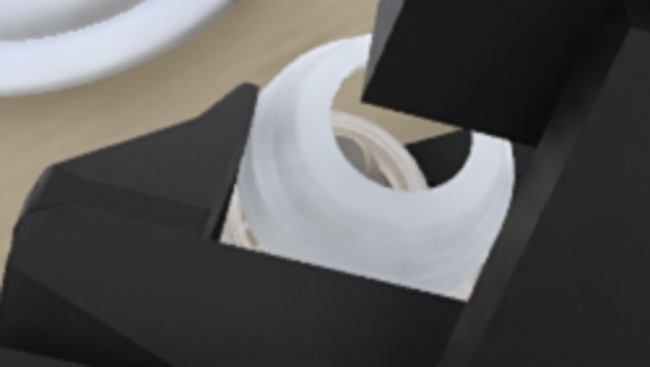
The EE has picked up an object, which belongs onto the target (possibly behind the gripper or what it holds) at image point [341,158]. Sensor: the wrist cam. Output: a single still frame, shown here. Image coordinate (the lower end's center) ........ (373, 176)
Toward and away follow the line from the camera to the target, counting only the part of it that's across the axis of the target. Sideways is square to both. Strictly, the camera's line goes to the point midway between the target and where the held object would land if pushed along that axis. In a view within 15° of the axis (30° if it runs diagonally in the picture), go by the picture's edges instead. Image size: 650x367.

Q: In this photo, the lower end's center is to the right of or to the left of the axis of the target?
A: right
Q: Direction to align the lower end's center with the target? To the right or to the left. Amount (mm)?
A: left, 6.8 mm
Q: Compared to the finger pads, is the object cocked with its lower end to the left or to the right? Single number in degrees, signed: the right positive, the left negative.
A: 0
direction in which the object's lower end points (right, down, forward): [-0.22, 0.39, 0.89]
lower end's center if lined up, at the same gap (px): (345, 151)
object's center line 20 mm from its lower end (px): (399, 131)
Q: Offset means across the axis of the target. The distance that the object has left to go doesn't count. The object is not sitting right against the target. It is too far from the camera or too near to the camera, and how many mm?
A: Too near to the camera, by 1.4 mm.
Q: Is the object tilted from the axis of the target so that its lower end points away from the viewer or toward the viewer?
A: toward
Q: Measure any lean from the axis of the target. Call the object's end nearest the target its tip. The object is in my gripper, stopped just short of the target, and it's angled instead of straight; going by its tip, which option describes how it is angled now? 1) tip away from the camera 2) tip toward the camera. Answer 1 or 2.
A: 2
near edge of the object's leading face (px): (304, 288)
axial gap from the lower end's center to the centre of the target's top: 5.4 mm
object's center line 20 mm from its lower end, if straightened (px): (392, 148)
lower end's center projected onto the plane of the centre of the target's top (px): (368, 183)
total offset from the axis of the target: 7.0 mm
